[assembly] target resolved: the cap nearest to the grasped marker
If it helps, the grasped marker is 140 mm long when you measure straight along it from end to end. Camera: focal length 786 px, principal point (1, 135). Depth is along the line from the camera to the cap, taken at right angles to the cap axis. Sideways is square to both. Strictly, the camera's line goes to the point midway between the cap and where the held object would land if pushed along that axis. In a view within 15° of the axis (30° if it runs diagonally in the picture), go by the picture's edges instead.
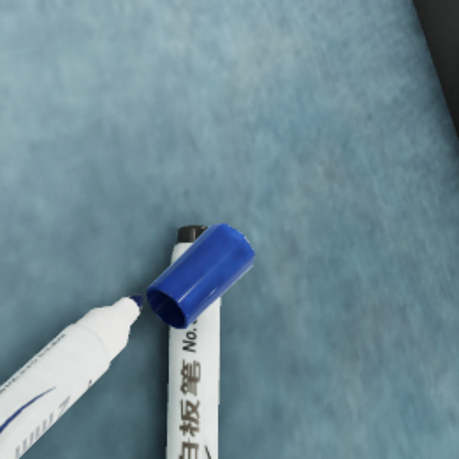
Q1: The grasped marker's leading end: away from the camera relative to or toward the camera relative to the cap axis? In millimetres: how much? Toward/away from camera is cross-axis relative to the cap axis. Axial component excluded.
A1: Away, 1.6 mm
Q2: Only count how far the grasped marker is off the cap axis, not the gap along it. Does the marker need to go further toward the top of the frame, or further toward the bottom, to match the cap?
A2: Further toward the bottom
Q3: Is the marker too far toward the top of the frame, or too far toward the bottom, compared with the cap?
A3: Too far toward the top
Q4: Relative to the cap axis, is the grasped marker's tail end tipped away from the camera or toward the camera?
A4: Toward
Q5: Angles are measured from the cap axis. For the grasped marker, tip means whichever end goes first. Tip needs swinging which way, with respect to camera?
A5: Toward the camera.
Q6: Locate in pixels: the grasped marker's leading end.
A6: (141, 296)
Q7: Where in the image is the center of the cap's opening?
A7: (166, 308)
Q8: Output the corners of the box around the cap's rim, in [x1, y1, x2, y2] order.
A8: [147, 289, 185, 327]
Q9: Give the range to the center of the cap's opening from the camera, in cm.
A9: 22.9 cm
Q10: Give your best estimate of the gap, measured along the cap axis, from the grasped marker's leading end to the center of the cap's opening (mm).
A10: 2.4 mm
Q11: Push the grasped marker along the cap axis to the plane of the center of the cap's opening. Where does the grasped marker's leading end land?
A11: (146, 291)
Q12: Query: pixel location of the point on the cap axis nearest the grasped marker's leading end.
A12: (160, 313)
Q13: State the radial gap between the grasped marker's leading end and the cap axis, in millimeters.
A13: 7.2 mm
